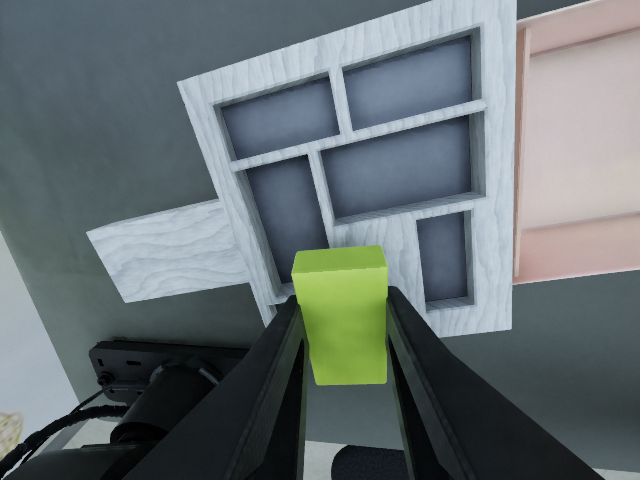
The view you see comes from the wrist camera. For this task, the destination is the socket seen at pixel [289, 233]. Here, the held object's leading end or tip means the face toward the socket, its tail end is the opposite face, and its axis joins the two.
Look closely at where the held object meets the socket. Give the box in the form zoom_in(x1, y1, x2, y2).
zoom_in(120, 50, 510, 440)
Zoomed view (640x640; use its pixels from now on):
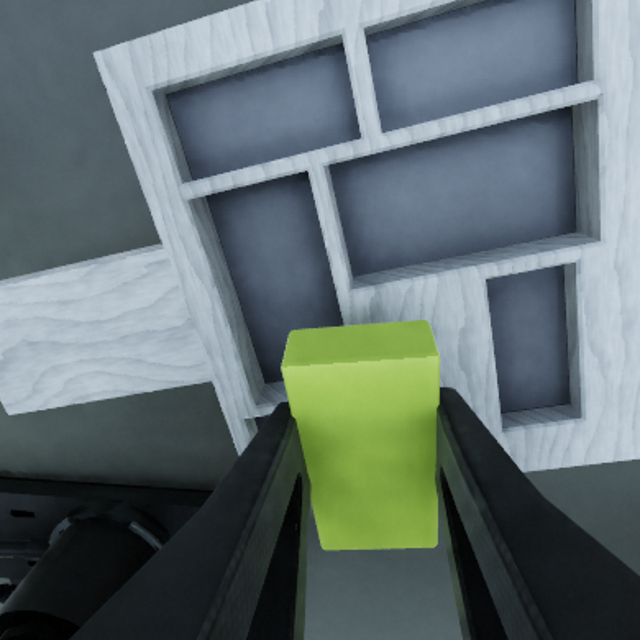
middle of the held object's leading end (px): x=368, y=426
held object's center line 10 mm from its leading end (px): x=370, y=460
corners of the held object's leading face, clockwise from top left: x=288, y=327, x=429, y=316, x=430, y=501, x=324, y=505
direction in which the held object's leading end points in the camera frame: [0.05, -0.51, 0.86]
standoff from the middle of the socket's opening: 19.9 mm
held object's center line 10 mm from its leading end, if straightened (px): x=368, y=454
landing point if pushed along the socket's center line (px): x=368, y=383
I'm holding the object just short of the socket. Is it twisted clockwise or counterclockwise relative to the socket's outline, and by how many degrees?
Clockwise, 7 degrees.
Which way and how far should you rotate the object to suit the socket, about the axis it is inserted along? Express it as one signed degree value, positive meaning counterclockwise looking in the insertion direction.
+7°
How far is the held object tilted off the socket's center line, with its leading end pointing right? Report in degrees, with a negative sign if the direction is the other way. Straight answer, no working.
-5
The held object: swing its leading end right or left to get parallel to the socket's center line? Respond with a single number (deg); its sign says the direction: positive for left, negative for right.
-5
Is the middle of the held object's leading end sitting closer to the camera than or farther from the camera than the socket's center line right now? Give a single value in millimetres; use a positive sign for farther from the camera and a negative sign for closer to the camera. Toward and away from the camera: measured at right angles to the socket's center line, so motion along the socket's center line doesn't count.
17.9
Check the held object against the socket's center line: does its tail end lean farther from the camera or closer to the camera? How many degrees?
farther, 9°
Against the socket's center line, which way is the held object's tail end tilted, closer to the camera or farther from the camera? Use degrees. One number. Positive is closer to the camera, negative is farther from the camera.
-9
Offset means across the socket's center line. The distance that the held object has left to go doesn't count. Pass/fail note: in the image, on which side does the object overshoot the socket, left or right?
Right
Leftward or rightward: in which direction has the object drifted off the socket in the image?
Rightward
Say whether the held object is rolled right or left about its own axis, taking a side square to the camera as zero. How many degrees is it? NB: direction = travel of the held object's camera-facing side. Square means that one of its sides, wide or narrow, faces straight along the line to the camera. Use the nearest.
left, 2°
